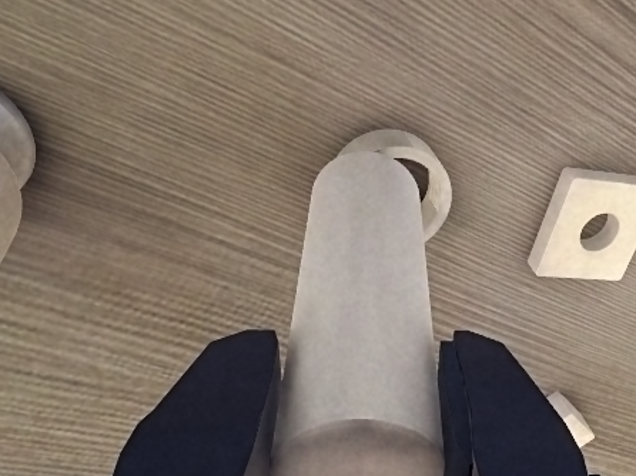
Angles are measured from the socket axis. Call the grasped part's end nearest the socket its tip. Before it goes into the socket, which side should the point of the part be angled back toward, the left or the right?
It should be angled back toward the left.

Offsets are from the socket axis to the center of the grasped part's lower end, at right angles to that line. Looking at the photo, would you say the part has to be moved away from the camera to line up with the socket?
Yes

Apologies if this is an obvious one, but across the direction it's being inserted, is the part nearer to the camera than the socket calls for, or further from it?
nearer

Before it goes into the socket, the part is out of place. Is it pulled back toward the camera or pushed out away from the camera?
Pulled back

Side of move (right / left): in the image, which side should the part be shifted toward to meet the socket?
Right
